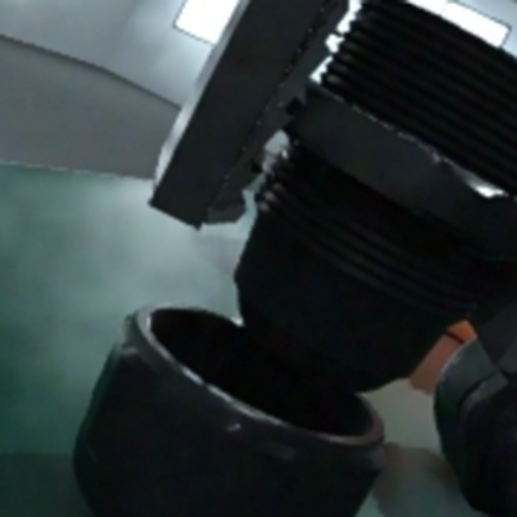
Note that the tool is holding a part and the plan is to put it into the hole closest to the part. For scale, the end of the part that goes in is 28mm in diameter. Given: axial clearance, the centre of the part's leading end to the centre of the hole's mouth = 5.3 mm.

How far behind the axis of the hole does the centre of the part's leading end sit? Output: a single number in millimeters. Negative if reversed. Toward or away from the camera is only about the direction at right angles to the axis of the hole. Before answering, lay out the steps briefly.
Lower end at (307, 350), hole at (262, 368)
Gap along the axis ≈ 5.3 mm
Pushed straight in, it lands at (290, 383)
Its miss has a component of 0.8 px toward the viewer
Scale that way ≈ 2.06 px/mm
Offset = 0.8 / 2.06 = 0.4 mm
Final answer: -0.4
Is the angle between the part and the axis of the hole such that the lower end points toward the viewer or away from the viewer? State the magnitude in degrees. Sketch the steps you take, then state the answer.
If it were straight, the part would be seen about 76° from end-on
It's seen about 74° from end-on
Its rear end leans 76 - 74 = 2° toward the viewer, so its lower end points away from the viewer
Final answer: away, 2°
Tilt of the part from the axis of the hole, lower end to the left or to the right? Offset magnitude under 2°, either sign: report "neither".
left
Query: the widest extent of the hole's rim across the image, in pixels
245 px
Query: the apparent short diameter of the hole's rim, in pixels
69 px
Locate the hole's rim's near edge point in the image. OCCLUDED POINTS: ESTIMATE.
(242, 402)
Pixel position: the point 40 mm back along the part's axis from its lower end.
(458, 87)
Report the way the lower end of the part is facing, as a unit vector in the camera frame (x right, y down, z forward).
[-0.48, 0.85, 0.23]
